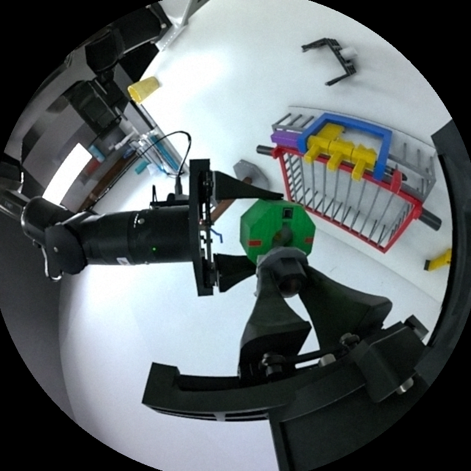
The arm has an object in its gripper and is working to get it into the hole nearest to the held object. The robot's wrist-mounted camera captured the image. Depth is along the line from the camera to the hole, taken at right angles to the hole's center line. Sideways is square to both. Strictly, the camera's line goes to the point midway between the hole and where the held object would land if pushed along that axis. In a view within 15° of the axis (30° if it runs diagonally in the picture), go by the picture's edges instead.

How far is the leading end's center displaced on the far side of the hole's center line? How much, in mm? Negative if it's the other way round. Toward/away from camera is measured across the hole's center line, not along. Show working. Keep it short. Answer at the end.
Leading end at (278, 257), hole at (284, 241)
Gap along the axis ≈ 15.3 mm
Pushed straight in, it lands at (271, 249)
Its miss has a component of 4.1 px toward the camera
Scale that way ≈ 0.93 px/mm
Offset = 4.1 / 0.93 = 4.4 mm
Answer: -4.4
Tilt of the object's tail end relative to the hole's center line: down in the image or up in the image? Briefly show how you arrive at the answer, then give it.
Leading end at (278, 257)
30 mm back along its center line: (288, 285)
If it were straight, that would be at (295, 276)
The difference has a component of 11.1 px down in the image
At about 1.48 px/mm, that's 11.1 / 1.48 = 7.5 mm
Its tail end leans asin(7.5 / 30) = 14° that way, so its leading end points up in the image
Answer: Down
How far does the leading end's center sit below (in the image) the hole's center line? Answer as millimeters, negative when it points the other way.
12.9
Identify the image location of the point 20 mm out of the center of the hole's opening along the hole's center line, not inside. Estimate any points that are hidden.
(294, 250)
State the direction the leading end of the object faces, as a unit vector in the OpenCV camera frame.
[-0.06, -0.54, 0.84]
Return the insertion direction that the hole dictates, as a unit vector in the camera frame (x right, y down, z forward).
[-0.17, -0.32, 0.93]
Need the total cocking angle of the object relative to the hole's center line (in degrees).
15
